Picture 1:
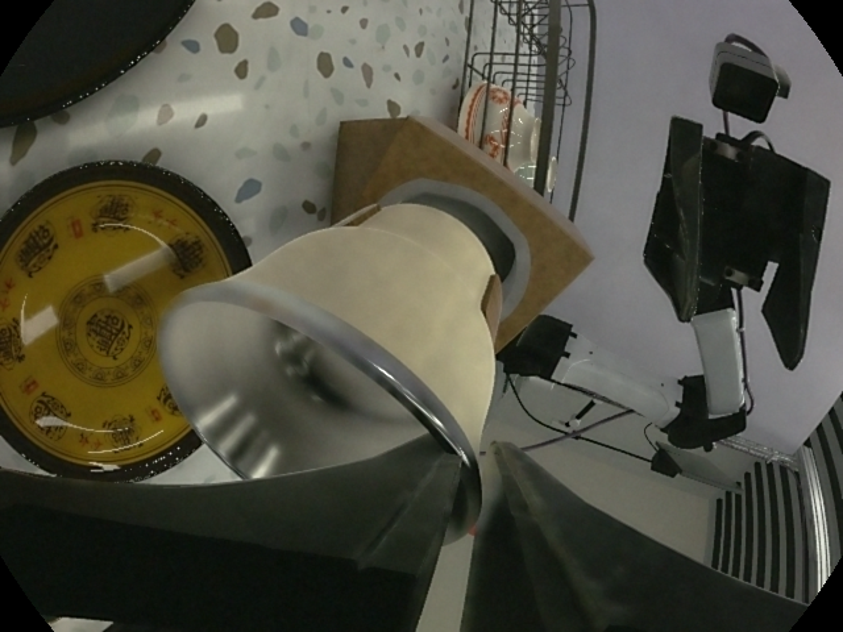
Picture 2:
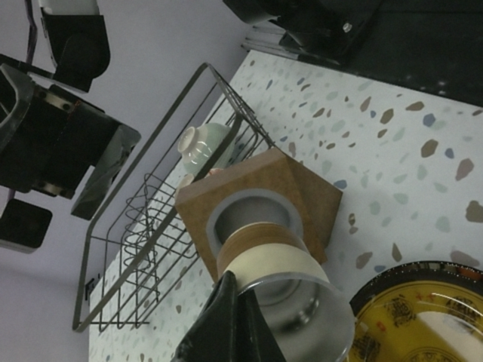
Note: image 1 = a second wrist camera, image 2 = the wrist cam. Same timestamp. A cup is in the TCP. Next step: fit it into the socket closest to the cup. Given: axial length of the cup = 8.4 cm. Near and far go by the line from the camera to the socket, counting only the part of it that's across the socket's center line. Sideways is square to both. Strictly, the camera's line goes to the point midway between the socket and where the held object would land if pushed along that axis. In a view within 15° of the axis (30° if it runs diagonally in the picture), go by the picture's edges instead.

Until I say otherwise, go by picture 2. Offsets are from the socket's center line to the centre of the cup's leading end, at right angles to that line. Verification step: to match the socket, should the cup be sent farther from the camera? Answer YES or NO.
NO

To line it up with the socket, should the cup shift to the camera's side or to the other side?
the camera's side

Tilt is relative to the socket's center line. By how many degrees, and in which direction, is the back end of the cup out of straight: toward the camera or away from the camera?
3°, away from the camera

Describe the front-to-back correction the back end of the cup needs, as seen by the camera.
Leaning toward the camera
